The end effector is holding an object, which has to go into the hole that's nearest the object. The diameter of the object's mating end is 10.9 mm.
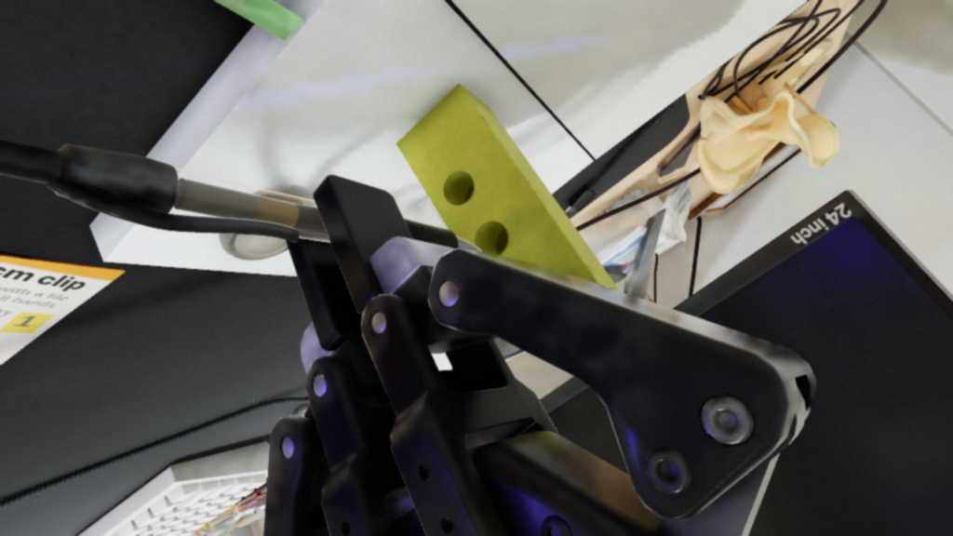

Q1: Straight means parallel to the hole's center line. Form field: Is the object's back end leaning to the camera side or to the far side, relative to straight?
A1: The back end leans 12° to the far side.

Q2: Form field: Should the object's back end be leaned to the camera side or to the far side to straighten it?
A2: The back end should be leaned 12° to the camera side.

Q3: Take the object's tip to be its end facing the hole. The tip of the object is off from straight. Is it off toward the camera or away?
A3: toward

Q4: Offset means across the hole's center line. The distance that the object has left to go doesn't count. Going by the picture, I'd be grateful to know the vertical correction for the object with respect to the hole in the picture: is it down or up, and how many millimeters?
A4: Up, 6.2 mm

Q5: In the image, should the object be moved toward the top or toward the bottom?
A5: Top

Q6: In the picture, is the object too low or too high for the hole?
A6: It's too low in the picture.

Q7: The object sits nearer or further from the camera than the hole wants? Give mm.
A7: Further, 2.3 mm.
